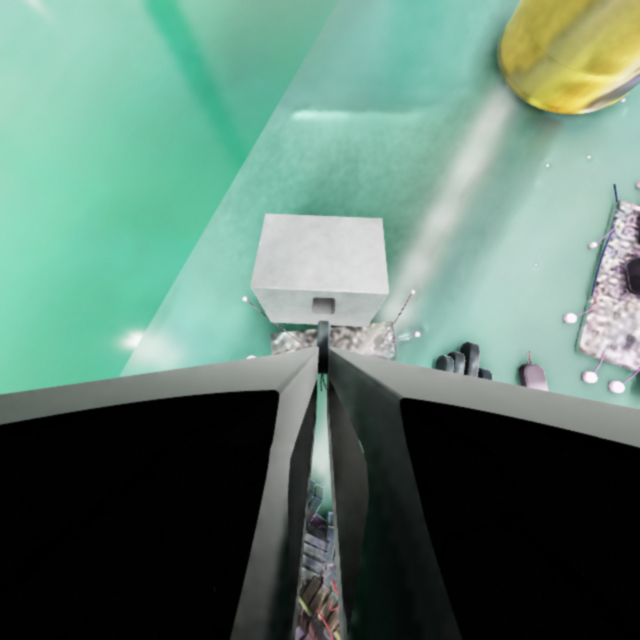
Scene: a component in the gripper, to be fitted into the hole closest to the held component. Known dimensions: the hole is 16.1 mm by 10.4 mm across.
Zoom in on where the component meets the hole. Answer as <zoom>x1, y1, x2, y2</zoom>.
<zoom>230, 260, 390, 420</zoom>
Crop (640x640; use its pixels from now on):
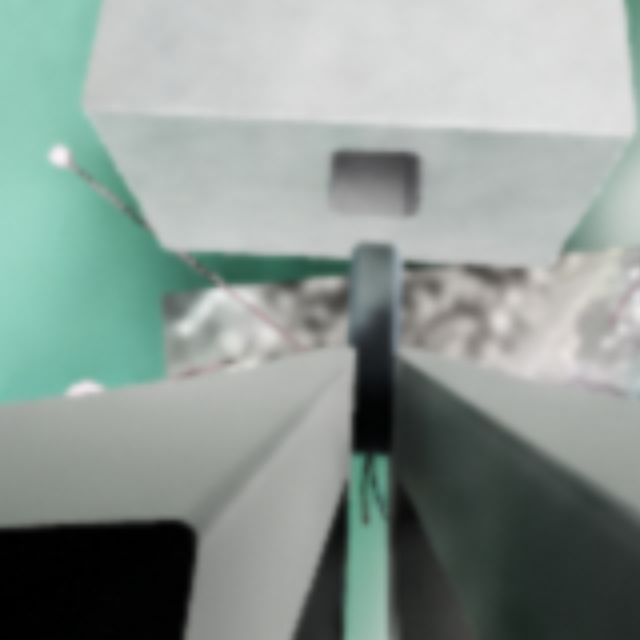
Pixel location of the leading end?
(376, 242)
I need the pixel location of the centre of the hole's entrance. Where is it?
(374, 186)
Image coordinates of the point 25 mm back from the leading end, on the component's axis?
(368, 488)
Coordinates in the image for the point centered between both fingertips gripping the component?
(371, 407)
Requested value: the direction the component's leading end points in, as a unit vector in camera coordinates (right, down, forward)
[0.03, -0.99, 0.10]
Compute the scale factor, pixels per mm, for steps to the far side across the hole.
4.1
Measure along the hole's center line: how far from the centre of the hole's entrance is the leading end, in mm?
7.3 mm
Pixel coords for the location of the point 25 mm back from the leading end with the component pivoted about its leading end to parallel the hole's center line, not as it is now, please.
(365, 492)
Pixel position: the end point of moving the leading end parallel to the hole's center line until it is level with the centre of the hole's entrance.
(379, 179)
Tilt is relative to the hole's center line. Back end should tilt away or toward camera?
toward
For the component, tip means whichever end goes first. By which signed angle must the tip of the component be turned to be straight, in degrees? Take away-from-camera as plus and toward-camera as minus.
+17°
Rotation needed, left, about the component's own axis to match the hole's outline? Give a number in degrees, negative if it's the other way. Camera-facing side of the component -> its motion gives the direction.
0
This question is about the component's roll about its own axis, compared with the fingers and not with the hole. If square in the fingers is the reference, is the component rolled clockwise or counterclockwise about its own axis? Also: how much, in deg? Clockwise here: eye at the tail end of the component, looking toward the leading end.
0 degrees
